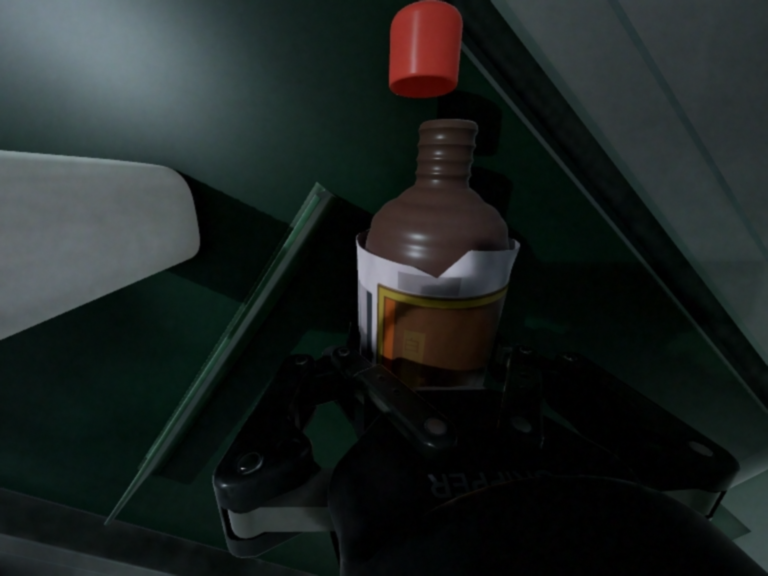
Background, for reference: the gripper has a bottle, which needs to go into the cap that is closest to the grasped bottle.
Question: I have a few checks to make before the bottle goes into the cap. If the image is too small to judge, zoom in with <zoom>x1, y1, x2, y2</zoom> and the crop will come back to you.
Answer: <zoom>300, 10, 620, 330</zoom>
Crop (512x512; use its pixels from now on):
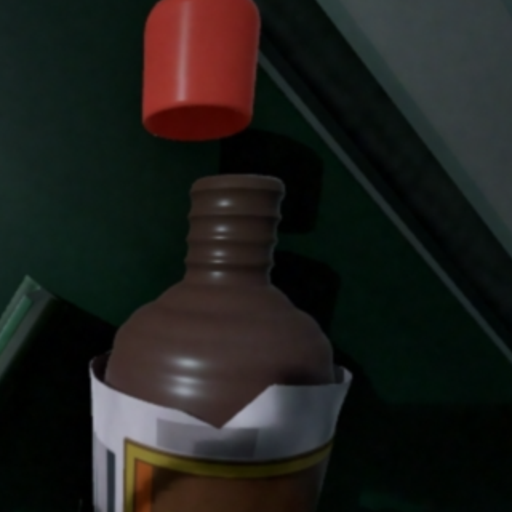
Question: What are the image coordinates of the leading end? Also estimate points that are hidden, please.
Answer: (237, 182)
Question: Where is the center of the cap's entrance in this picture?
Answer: (196, 124)
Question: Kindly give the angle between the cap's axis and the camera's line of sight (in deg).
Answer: 74°
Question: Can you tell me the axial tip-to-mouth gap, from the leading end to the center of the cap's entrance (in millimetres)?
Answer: 13.4 mm
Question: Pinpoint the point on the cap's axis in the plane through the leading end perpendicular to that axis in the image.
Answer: (192, 186)
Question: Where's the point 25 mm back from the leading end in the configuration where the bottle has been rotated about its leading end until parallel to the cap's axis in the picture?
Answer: (227, 286)
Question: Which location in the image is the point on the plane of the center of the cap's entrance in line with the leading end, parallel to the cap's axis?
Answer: (243, 117)
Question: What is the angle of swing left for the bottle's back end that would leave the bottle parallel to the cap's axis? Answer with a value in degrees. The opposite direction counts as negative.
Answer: -1
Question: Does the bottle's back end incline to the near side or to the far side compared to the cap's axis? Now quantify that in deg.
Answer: far side, 2°
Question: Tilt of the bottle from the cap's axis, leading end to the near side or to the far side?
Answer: near side
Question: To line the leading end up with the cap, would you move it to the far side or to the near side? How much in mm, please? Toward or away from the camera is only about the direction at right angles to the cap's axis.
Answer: far side, 3.8 mm
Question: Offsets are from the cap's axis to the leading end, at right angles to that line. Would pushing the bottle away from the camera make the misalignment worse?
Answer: No
